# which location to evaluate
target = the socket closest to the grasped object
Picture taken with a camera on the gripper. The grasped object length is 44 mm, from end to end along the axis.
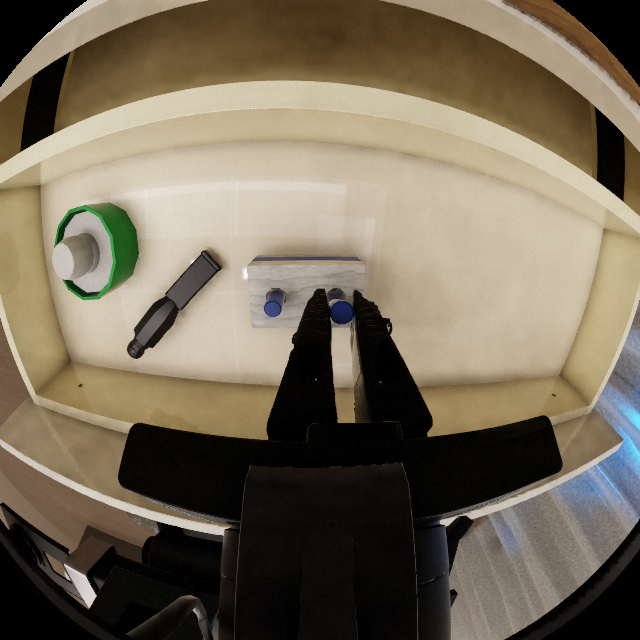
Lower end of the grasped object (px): (335, 307)
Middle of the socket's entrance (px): (336, 297)
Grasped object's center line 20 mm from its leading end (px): (338, 309)
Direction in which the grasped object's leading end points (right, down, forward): [0.00, -0.09, 1.00]
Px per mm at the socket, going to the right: 1.9
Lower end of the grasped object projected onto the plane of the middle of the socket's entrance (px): (334, 303)
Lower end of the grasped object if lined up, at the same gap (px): (337, 301)

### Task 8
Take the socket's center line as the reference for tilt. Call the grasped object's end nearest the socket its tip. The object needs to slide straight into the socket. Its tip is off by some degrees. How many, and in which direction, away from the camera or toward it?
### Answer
19 degrees, away from the camera.

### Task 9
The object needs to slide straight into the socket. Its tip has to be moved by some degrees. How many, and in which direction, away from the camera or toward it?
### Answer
19 degrees, toward the camera.

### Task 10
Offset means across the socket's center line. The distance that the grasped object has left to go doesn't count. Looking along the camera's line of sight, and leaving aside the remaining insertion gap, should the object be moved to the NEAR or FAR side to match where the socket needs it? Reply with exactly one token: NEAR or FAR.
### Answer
NEAR

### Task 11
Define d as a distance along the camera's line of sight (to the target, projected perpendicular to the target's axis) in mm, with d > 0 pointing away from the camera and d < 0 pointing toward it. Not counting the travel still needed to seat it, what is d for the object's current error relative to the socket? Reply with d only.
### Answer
2.8
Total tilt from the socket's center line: 19°
